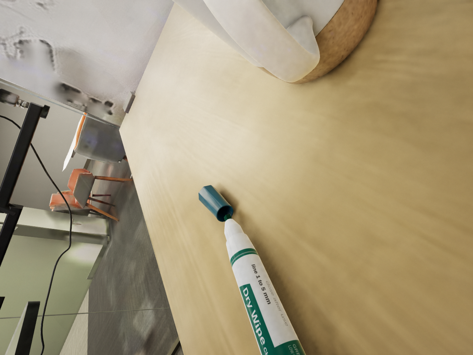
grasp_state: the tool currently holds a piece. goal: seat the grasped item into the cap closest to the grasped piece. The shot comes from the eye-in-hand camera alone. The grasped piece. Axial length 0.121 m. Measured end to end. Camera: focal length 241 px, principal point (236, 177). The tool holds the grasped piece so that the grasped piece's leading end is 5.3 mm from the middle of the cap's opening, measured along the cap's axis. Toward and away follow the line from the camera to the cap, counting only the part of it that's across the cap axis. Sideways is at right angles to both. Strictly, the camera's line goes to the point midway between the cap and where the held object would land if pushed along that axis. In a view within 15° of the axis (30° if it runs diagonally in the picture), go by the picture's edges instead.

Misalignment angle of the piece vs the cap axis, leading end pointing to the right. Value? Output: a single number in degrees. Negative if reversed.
15
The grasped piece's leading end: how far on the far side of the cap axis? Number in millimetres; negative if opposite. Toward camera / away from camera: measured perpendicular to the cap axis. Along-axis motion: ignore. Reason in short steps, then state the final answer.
Leading end at (227, 214), cap at (225, 213)
Gap along the axis ≈ 5.3 mm
Pushed straight in, it lands at (224, 211)
Its miss has a component of 2.4 px nearer to the camera
Scale that way ≈ 1.01 px/mm
Offset = 2.4 / 1.01 = 2.4 mm
Answer: -2.4
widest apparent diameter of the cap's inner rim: 17 px
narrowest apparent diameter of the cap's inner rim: 13 px
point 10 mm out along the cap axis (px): (231, 220)
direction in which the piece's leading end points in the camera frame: [-0.32, -0.59, 0.74]
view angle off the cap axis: 41°
